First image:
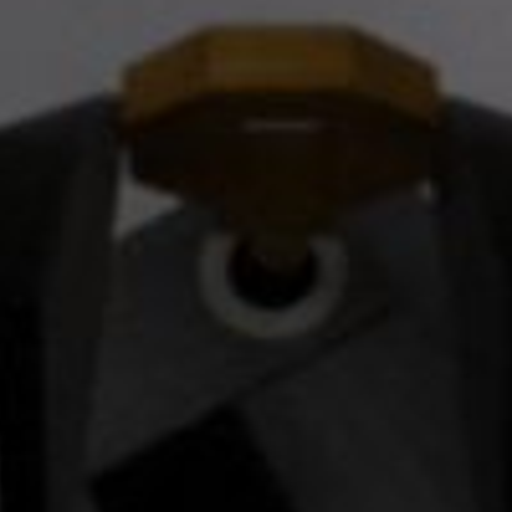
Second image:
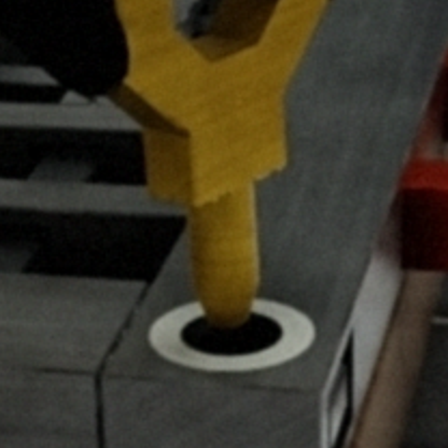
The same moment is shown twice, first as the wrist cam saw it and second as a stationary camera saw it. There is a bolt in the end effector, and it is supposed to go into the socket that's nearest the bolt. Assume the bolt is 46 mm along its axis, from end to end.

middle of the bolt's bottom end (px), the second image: (228, 321)
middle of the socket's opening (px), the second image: (231, 333)
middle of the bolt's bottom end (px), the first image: (280, 257)
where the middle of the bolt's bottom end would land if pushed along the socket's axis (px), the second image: (228, 337)
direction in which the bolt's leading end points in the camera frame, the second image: [0.10, 0.88, 0.46]
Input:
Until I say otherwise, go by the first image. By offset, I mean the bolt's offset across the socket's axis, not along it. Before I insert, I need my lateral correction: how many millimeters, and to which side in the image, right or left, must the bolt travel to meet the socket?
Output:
0.8 mm, left
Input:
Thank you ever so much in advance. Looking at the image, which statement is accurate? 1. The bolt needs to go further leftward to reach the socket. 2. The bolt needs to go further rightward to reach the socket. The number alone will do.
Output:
1
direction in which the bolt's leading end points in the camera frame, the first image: [-0.01, 0.50, 0.86]
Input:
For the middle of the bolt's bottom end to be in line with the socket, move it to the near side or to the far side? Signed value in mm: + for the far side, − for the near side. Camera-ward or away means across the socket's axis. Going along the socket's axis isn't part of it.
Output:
-0.4
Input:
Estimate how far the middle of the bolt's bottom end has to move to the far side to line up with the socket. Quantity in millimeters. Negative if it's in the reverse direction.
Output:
-0.4
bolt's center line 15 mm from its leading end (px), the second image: (216, 165)
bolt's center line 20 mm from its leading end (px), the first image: (280, 181)
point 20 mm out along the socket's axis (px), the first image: (267, 184)
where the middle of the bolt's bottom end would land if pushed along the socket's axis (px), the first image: (280, 263)
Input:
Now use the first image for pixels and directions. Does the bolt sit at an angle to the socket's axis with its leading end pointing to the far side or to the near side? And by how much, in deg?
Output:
far side, 3°
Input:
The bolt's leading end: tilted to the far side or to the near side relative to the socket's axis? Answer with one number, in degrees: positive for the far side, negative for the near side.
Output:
3
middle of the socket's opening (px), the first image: (272, 267)
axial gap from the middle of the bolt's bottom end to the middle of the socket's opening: 1.6 mm
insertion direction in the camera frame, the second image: [0.06, 0.88, 0.48]
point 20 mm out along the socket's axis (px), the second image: (227, 125)
